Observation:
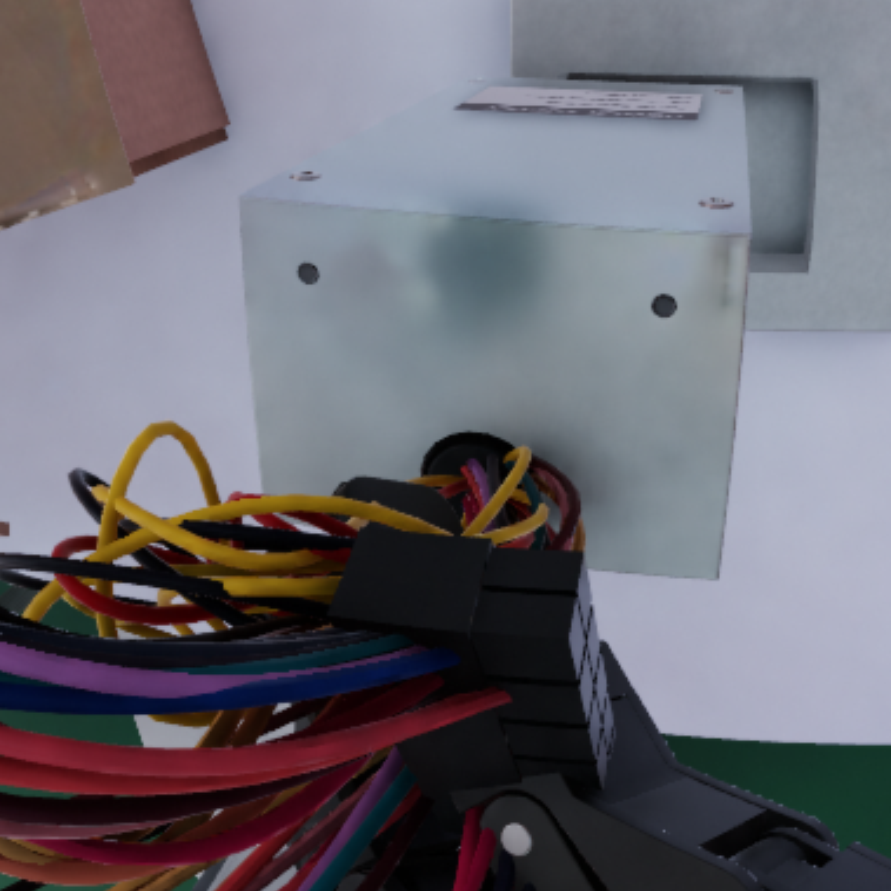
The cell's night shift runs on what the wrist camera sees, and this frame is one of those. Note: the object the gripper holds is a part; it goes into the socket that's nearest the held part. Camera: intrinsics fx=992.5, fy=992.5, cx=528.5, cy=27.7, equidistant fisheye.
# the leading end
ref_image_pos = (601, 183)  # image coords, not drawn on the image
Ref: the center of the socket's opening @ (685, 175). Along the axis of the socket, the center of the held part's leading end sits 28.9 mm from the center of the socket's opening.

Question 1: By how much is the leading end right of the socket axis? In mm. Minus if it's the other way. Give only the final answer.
-24

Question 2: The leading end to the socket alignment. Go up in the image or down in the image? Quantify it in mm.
3 mm down
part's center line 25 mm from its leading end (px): (589, 205)
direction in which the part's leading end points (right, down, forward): [0.20, -0.09, 0.98]
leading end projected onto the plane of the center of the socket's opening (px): (612, 163)
